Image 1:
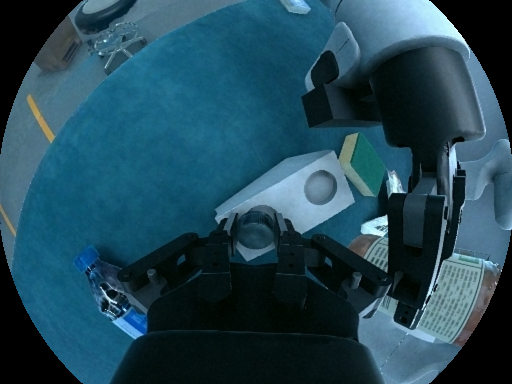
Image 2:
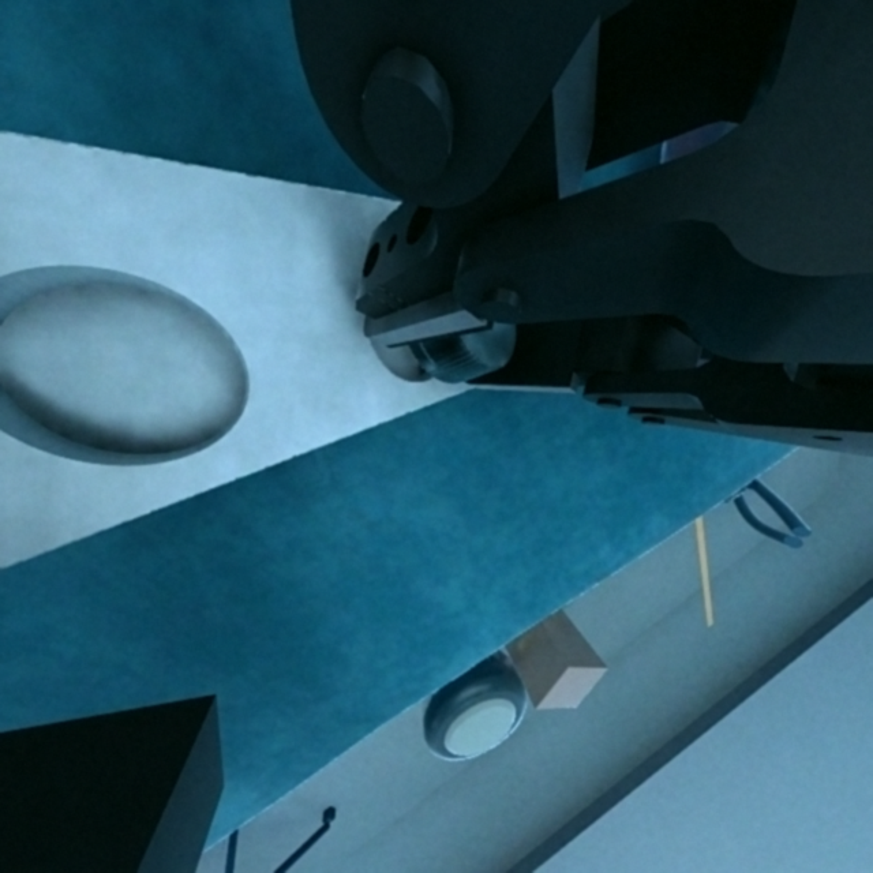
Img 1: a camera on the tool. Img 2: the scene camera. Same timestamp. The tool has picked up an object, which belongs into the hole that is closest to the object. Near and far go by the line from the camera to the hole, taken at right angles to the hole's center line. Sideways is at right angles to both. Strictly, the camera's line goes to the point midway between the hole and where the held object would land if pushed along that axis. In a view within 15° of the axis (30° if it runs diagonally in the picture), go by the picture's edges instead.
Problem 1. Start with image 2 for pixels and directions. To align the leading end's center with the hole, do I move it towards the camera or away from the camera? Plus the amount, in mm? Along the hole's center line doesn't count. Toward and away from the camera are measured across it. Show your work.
Image 2: leading end at [443, 332], hole at [416, 328]
Image 1: leading end at [255, 225], hole at [262, 221]
Let g be the gap along the axis, d the offset away from image 2's camera, and s the offset downward in image 2
s ≈ 2.9 mm
In image 2 it looks 7.5 mm out along the axis: 0.6 g + 0.8 d - 0.02 s = 7.5
In image 1 it looks -5.6 mm across the axis (right is positive): -0.87 d - 0.49 s = -5.6
Solving: g = 6.2 mm, d = 4.8 mm
Final answer: Towards, 4.8 mm
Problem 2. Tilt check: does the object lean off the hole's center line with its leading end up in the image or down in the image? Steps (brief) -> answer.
Leading end at [443, 332]
10 mm back along its center line: [469, 317]
If it were straight, that would be at [467, 326]
The difference has a component of 7.8 px up in the image
At about 4.02 px/mm, that's 7.8 / 4.02 = 1.9 mm
Its tail end leans asin(1.9 / 10) = 11° that way, so its leading end points down in the image
Final answer: Down
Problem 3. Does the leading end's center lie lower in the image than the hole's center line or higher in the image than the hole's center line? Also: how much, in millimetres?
Lower, 2.9 mm
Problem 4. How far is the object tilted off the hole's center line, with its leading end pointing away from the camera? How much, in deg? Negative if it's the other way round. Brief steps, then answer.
If it were straight, the object would be seen about 42° from end-on
It's seen about 52° from end-on
Its tail end leans 52 - 42 = 10° away from the camera, so its leading end points towards the camera
Final answer: -10
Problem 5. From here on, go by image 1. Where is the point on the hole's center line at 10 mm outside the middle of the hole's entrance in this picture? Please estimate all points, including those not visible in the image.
[262, 226]
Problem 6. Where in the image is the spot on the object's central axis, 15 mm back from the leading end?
[255, 237]
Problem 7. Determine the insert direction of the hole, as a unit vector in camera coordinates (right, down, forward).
[0.00, -0.26, 0.96]
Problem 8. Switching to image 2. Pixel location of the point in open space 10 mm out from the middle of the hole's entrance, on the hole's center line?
[437, 322]
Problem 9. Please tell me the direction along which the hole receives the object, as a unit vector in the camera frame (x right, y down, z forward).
[-0.64, -0.16, 0.76]
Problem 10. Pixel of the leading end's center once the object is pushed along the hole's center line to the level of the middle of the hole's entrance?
[430, 335]
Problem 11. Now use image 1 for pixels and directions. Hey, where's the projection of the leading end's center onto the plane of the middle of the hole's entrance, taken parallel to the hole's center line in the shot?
[255, 222]
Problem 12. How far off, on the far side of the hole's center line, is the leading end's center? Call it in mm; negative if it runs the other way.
0.0
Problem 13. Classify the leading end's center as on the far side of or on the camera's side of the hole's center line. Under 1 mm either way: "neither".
neither
